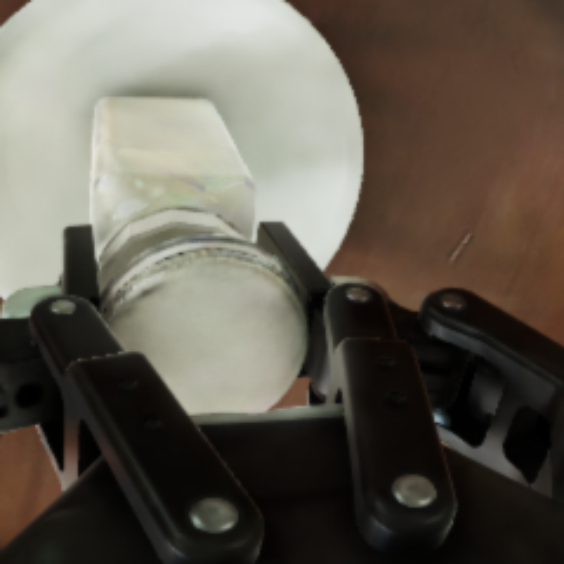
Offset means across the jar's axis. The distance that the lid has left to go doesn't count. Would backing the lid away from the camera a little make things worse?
No

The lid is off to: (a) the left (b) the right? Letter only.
b

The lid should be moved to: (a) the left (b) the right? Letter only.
a

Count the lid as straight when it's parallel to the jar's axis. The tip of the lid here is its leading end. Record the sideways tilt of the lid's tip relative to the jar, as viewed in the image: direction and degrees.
Left, 3°

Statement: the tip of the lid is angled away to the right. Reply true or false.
false
